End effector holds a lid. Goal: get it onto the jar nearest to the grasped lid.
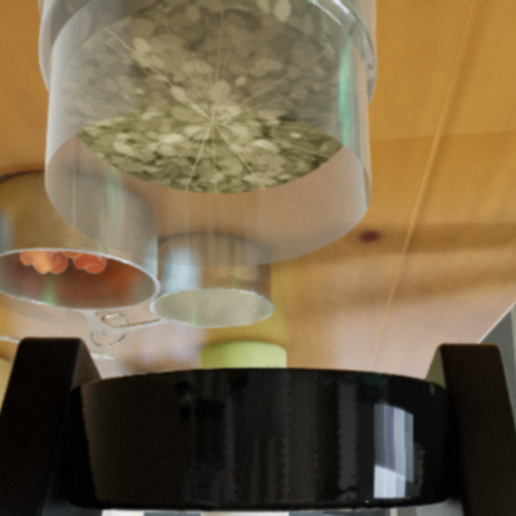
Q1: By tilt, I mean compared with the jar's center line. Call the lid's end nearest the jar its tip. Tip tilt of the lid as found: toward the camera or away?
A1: As found, the tip is tilted 3° toward the camera.
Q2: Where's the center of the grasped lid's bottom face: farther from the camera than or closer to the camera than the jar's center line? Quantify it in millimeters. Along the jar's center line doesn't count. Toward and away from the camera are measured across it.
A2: 3.6 mm farther
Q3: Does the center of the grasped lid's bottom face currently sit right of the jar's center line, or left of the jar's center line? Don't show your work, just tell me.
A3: right
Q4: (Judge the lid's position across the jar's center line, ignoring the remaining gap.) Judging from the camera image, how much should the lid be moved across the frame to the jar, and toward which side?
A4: 5.7 mm toward the left
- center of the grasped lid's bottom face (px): x=259, y=397
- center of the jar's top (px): x=212, y=121
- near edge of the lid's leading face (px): x=268, y=366
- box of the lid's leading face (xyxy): [68, 366, 446, 415]
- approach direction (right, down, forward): [-0.02, -0.99, 0.17]
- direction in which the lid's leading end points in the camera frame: [-0.01, -0.99, 0.12]
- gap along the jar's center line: 35.5 mm
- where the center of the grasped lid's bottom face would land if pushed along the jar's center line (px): x=255, y=138
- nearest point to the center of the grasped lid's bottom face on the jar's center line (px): x=212, y=393
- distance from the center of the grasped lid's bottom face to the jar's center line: 6.7 mm
